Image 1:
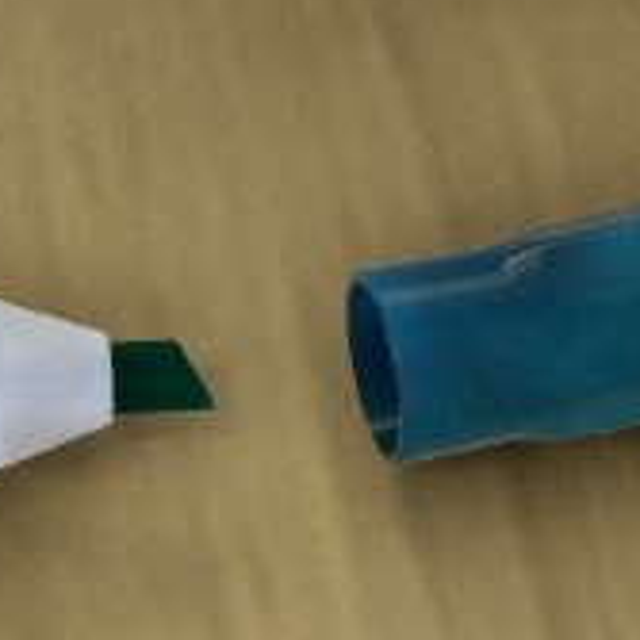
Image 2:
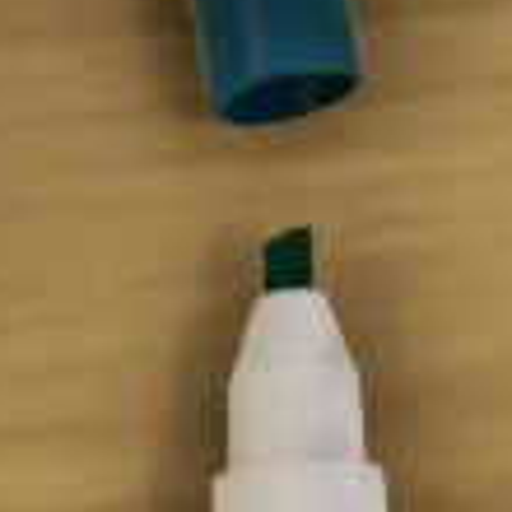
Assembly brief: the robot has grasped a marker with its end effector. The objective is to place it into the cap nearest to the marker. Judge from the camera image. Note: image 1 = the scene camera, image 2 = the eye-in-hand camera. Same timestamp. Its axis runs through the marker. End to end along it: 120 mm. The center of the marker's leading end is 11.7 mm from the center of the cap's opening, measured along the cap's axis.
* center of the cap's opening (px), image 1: [373, 368]
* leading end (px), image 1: [213, 384]
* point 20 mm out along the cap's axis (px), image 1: [106, 422]
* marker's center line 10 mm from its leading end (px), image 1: [75, 391]
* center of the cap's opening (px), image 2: [286, 98]
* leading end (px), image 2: [291, 223]
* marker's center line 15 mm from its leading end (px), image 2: [297, 379]
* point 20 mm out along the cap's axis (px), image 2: [322, 305]
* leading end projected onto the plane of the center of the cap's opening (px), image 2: [270, 102]
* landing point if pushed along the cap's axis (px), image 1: [366, 353]

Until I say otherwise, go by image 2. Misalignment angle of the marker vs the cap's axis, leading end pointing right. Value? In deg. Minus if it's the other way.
7

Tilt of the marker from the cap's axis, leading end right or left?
right

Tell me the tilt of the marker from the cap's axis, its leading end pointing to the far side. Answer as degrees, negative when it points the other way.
5

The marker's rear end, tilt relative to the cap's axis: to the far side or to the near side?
near side

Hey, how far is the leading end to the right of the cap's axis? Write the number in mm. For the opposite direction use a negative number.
-1.6

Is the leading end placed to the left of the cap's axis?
yes
